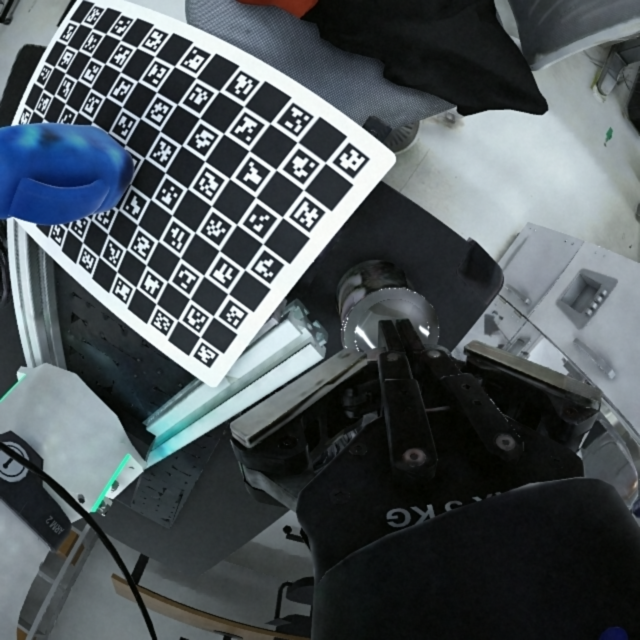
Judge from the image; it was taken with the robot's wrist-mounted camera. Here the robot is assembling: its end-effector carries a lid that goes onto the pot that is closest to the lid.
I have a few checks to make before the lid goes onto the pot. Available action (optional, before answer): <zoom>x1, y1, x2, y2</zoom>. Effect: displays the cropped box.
<zoom>280, 210, 460, 390</zoom>
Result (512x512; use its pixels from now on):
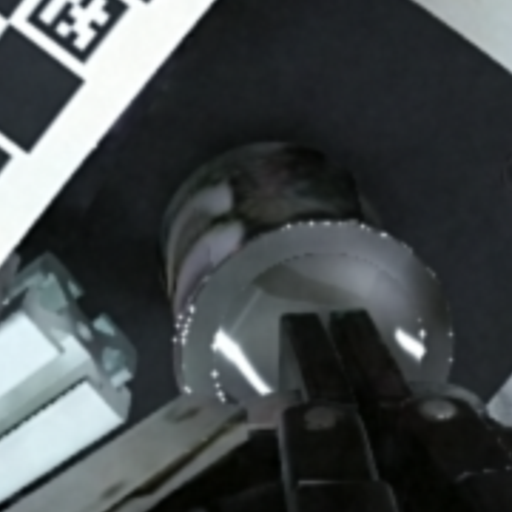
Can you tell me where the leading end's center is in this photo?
[318, 352]
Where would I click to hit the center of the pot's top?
[299, 355]
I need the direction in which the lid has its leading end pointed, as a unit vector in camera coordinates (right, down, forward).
[0.08, -0.34, 0.94]
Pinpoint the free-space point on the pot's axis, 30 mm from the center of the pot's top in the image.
[316, 428]
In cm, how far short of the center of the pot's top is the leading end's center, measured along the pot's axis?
1.3 cm
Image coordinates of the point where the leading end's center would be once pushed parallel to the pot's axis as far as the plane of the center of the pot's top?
[310, 324]
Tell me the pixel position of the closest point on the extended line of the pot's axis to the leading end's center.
[306, 385]
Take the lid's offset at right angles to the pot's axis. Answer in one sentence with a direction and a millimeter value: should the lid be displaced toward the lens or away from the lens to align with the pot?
It should be displaced 7 mm away from the lens.
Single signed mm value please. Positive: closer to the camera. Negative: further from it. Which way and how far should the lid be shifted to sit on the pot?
-7
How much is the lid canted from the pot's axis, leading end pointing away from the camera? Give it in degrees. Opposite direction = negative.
+4
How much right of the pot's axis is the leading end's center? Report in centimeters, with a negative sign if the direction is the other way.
+0.4
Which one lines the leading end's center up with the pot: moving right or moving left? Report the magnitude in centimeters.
0.4 cm left
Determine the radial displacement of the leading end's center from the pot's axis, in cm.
0.8
